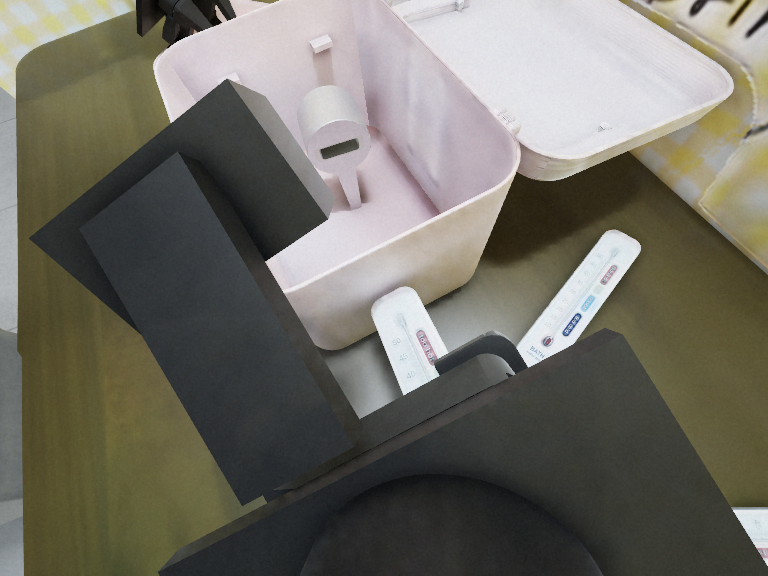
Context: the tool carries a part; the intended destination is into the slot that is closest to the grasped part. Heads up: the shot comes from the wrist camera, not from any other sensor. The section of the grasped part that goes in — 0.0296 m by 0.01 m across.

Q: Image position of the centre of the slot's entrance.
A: [339, 149]
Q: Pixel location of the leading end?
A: [390, 296]
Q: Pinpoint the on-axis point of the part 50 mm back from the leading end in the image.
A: [424, 368]
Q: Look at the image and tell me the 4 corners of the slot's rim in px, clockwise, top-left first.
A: [318, 149], [357, 137], [360, 148], [322, 160]
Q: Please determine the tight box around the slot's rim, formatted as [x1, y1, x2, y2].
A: [318, 137, 360, 160]
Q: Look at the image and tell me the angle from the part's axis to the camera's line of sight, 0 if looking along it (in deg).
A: 55°
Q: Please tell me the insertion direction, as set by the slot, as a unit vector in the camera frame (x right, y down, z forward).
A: [-0.30, -0.87, 0.40]
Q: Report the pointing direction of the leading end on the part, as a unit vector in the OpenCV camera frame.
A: [-0.33, -0.73, 0.60]
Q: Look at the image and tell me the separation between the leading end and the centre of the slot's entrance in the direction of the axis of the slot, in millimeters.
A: 126 mm
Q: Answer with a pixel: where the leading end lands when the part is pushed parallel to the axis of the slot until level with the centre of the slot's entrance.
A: [340, 150]
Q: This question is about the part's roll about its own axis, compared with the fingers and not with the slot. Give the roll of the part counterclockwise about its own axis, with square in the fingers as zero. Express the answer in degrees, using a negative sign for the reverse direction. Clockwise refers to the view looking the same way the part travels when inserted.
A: -5
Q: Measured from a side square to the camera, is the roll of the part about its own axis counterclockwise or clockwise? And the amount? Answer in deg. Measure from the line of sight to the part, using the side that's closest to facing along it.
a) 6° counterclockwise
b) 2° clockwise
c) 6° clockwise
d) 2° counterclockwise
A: a
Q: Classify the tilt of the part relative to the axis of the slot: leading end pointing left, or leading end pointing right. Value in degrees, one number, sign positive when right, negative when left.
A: -5
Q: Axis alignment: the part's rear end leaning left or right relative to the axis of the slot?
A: Right
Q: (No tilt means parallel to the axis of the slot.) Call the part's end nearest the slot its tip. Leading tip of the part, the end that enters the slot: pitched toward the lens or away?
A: Away
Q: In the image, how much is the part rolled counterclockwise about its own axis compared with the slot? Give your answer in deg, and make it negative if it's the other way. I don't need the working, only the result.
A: 11
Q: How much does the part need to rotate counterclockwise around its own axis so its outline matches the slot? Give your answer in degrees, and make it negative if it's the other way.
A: -11
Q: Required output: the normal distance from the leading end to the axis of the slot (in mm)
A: 2 mm
